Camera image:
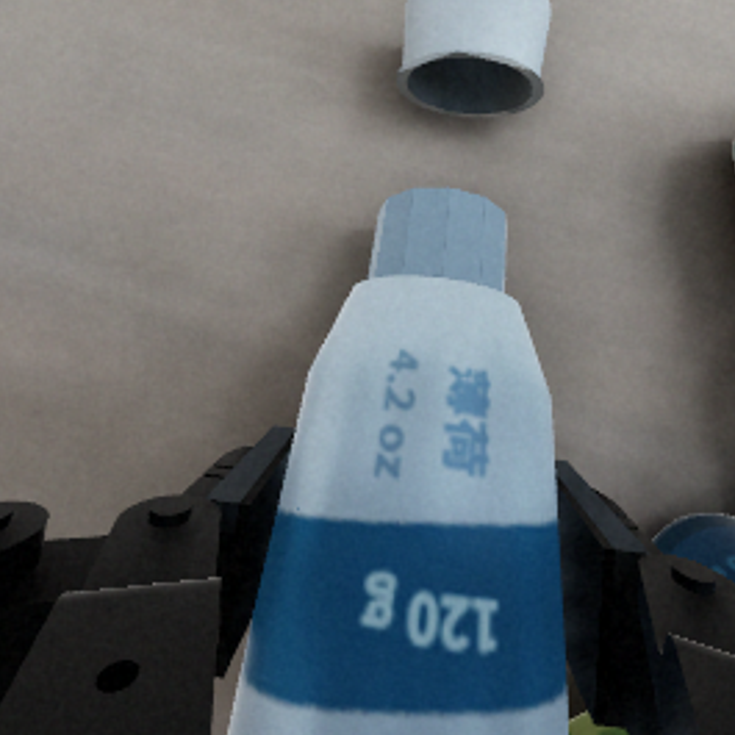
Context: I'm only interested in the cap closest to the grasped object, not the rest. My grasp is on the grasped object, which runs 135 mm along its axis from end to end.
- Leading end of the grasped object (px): (442, 219)
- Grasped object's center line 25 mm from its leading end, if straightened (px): (431, 318)
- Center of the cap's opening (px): (468, 89)
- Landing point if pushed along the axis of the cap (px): (457, 84)
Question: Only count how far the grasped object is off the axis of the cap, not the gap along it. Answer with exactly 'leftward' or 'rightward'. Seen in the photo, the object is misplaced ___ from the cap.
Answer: leftward
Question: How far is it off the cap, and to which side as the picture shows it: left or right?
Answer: 3.0 mm to the left
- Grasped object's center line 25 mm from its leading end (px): (433, 315)
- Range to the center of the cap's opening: 13.0 cm
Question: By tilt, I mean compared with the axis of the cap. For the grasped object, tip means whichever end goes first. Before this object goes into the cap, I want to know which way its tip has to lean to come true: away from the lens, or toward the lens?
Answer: Toward the lens
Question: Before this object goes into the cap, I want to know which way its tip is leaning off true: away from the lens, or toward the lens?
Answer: Away from the lens
